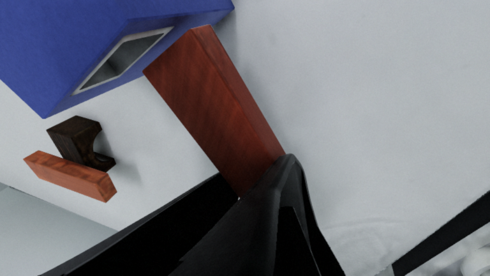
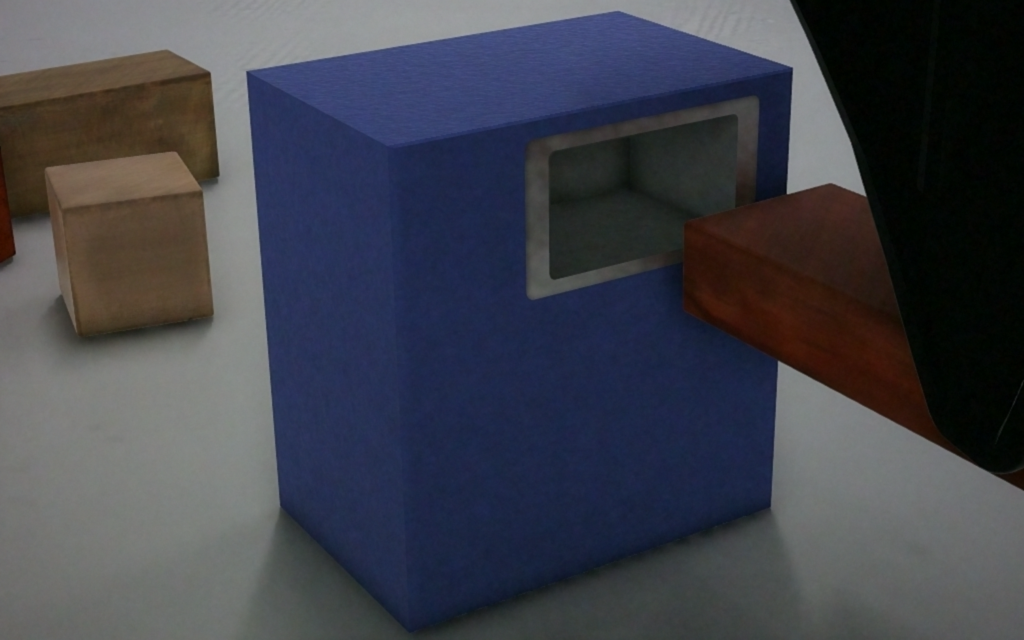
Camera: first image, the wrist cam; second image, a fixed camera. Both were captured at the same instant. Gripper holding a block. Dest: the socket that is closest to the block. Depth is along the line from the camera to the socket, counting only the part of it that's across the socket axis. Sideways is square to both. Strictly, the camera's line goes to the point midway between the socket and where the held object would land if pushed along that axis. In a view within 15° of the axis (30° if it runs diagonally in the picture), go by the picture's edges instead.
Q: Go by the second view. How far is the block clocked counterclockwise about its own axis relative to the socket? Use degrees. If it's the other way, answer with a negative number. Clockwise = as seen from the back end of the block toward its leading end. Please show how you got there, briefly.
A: Across its leading end, its midline runs from (755, 289) to (758, 199)
Matched to the socket, that would run from (754, 289) to (758, 199)
So it's rolled about 1° counterclockwise
=> 1
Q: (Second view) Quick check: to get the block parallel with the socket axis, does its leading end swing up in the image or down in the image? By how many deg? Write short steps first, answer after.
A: Leading end at (756, 245)
20 mm back along its center line: (846, 286)
If it were straight, that would be at (846, 286)
The difference has a component of 0.4 px up in the image
At about 7.03 px/mm, that's 0.4 / 7.03 = 0.1 mm
Its back end leans asin(0.1 / 20) = 0° that way
=> 0°
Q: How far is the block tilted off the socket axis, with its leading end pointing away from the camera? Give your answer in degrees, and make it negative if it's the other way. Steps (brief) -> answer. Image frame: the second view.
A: If it were straight, the block would be seen about 44° from end-on
It's seen about 45° from end-on
Its back end leans 45 - 44 = 1° away from the camera, so its leading end points toward the camera
=> -1
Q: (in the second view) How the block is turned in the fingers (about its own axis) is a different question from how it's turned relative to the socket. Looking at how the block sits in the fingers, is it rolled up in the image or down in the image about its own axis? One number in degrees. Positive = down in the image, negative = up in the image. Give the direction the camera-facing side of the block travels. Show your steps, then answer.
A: Across its leading end, its midline runs from (755, 289) to (758, 199)
Square in the fingers, that would run from (754, 289) to (758, 199)
So it's rolled about 1° down in the image
=> 1
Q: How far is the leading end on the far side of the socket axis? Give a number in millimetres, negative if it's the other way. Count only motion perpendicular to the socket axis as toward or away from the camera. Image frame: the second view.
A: 19.4
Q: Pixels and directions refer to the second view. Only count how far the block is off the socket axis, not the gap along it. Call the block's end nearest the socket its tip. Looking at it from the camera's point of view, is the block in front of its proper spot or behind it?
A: behind
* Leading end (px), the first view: (174, 47)
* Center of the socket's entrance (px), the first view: (121, 62)
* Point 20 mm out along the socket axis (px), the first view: (157, 107)
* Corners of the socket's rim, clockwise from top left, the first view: (123, 41), (165, 32), (119, 74), (78, 90)
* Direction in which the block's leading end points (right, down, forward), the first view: [-0.51, -0.78, -0.36]
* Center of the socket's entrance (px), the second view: (645, 195)
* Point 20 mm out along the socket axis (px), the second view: (730, 234)
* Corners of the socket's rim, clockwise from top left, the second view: (548, 151), (738, 112), (733, 235), (549, 281)
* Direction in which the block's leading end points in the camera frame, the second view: [-0.53, -0.33, 0.78]
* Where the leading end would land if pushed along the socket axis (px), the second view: (733, 234)
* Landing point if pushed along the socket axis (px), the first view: (164, 32)
